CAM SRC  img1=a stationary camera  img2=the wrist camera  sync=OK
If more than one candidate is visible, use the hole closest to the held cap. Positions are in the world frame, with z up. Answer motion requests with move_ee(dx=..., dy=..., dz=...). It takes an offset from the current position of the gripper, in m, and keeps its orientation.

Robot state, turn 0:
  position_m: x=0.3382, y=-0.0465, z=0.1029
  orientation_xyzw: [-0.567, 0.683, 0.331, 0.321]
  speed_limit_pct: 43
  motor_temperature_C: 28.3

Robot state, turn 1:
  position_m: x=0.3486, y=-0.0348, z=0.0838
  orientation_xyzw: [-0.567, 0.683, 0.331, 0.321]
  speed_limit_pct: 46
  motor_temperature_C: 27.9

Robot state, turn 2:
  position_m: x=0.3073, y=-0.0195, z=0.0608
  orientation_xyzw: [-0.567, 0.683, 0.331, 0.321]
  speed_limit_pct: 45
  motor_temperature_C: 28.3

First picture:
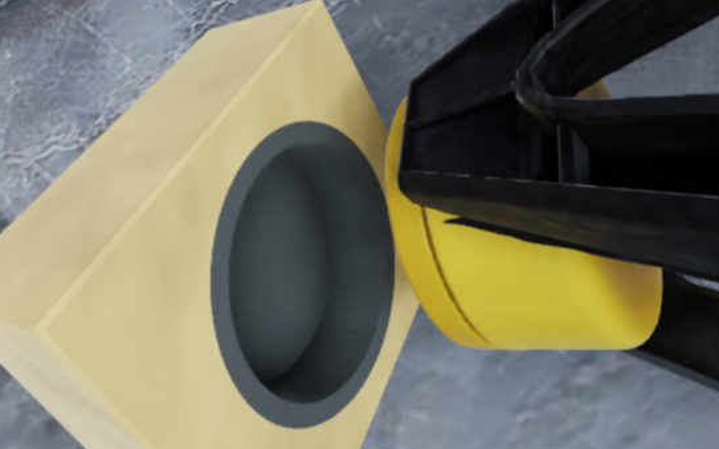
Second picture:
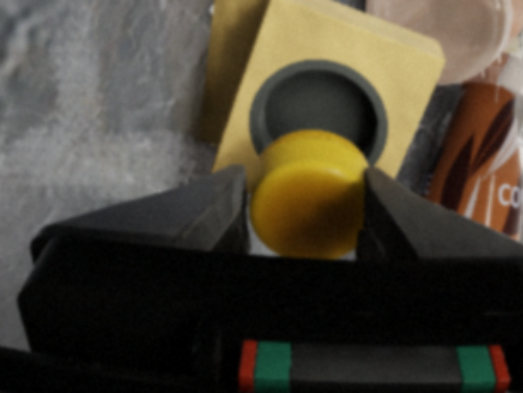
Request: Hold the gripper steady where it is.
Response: move_ee(dx=0.0000, dy=0.0000, dz=0.0000)

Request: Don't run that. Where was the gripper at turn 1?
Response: x=0.3486, y=-0.0348, z=0.0838

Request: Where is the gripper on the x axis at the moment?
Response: 0.3073
